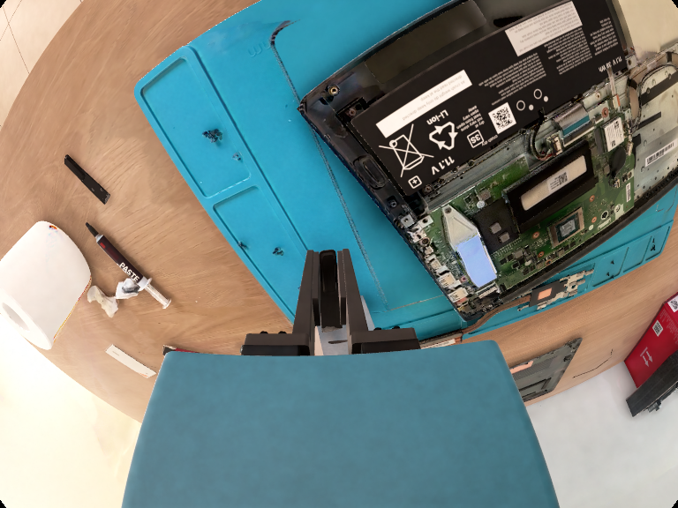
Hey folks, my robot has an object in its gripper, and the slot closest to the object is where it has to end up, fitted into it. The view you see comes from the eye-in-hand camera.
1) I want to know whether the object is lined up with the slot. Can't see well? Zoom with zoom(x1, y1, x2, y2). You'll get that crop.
zoom(270, 250, 380, 360)
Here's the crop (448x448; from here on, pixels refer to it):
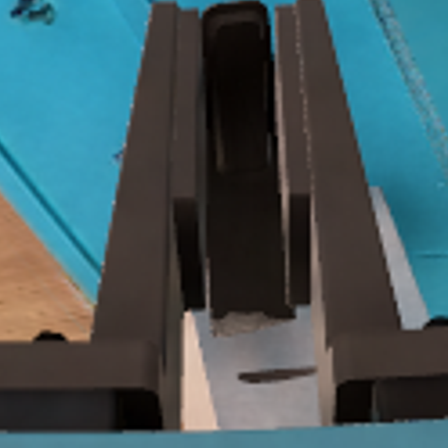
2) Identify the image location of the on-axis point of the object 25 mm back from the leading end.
x=246, y=209
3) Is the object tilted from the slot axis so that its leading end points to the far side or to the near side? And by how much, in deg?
17° to the near side
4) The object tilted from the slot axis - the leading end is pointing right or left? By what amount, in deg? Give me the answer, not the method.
13° right
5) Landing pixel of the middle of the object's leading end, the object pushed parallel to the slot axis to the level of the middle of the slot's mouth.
x=243, y=375
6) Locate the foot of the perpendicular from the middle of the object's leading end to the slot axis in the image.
x=291, y=333
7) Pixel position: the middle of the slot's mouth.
x=280, y=375
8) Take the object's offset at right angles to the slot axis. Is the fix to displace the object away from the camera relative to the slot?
Yes
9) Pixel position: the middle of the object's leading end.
x=253, y=332
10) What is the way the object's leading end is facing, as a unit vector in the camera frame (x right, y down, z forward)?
[0.03, 0.94, 0.35]
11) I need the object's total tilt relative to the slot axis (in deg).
21
